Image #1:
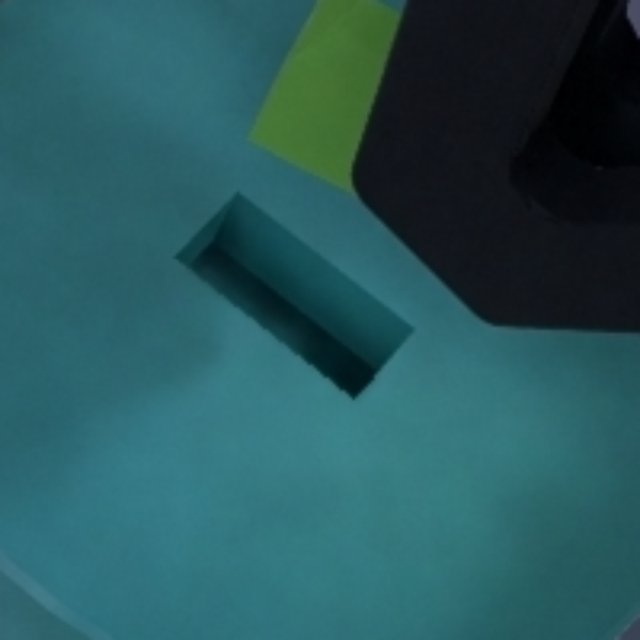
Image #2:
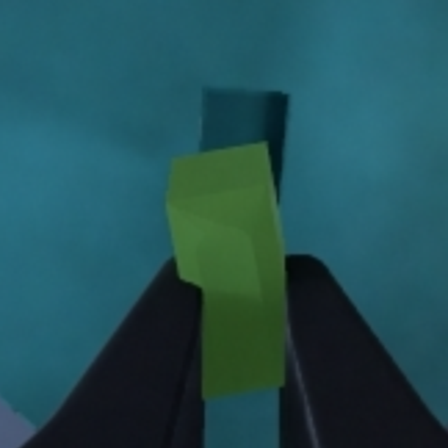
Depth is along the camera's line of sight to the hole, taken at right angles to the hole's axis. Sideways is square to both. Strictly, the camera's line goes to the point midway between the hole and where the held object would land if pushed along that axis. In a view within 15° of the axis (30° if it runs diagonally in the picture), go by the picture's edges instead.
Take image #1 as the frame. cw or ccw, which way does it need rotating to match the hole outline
cw
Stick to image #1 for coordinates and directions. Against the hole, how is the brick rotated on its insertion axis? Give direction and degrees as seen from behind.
Anticlockwise 15°
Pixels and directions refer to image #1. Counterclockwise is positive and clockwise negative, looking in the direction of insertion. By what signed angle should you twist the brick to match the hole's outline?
-15°
